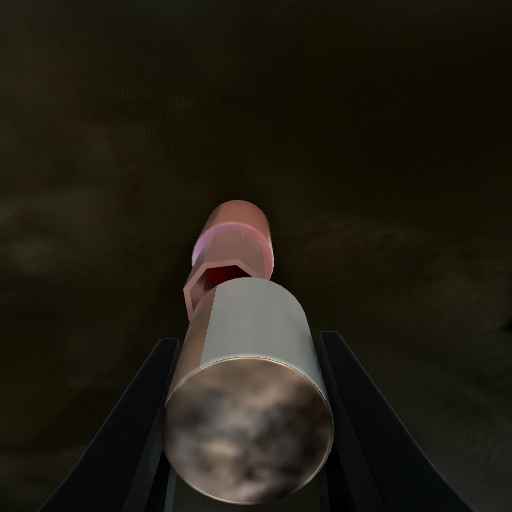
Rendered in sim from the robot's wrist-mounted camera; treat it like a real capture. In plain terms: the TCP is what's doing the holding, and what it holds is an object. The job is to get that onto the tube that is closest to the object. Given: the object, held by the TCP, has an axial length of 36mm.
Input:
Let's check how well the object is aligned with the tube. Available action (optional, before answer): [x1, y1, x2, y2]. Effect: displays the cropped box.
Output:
[130, 200, 410, 480]
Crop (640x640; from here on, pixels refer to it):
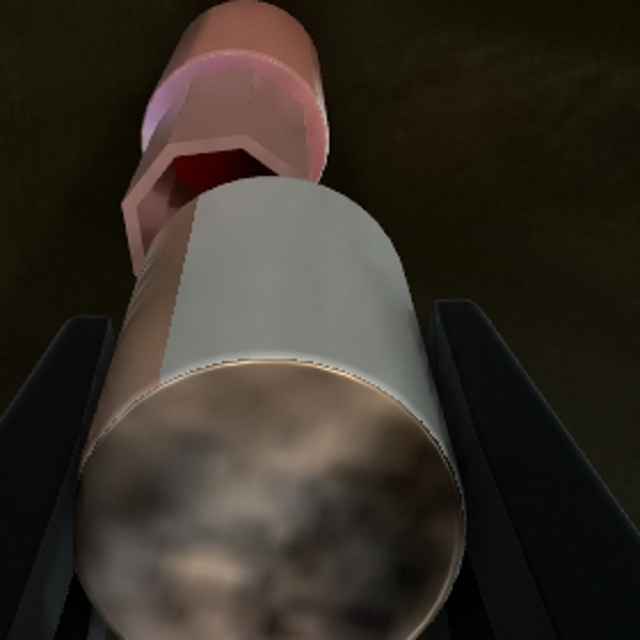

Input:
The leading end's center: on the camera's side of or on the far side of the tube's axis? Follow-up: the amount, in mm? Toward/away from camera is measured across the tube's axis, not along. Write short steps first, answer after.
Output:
Leading end at (271, 301), tube at (220, 228)
Gap along the axis ≈ 9.2 mm
Pushed straight on, it lands at (272, 265)
Its miss has a component of 32.7 px away from the camera
Scale that way ≈ 9.02 px/mm
Offset = 32.7 / 9.02 = 3.6 mm
Answer: 3.6 mm to the far side

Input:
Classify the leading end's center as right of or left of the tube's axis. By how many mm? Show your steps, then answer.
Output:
Leading end at (271, 301), tube at (220, 228)
Gap along the axis ≈ 9.2 mm
Pushed straight on, it lands at (272, 265)
Its miss has a component of 54.9 px right
Scale that way ≈ 9.63 px/mm
Offset = 54.9 / 9.63 = 5.7 mm
Answer: 5.7 mm right

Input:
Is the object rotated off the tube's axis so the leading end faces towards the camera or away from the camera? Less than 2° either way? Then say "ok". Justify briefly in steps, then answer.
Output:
Leading end at (271, 301)
30 mm back along its center line: (268, 486)
If it were straight, that would be at (267, 481)
The difference has a component of 4.4 px away from the camera
At about 12.66 px/mm, that's 4.4 / 12.66 = 0.3 mm
Its back end leans asin(0.3 / 30) = 1° that way, so its leading end points towards the camera
Answer: ok

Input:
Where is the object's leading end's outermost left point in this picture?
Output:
(136, 290)

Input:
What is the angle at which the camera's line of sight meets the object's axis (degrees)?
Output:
25

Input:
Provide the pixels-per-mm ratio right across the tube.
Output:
9.7

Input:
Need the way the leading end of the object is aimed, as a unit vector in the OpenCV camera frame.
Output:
[-0.01, -0.27, 0.96]

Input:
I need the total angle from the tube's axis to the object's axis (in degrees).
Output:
1

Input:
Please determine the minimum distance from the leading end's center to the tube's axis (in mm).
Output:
6.8
